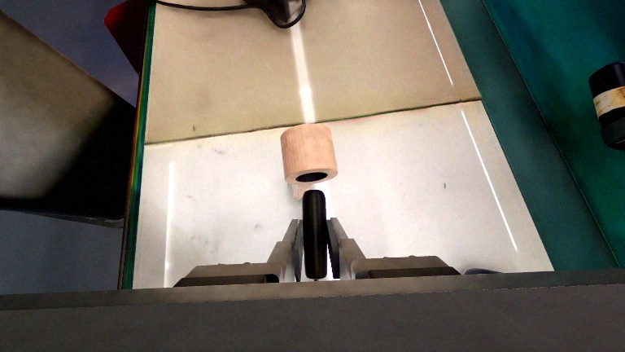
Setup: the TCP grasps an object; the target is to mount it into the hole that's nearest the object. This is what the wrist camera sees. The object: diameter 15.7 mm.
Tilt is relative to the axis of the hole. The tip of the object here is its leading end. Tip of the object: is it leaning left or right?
Right.
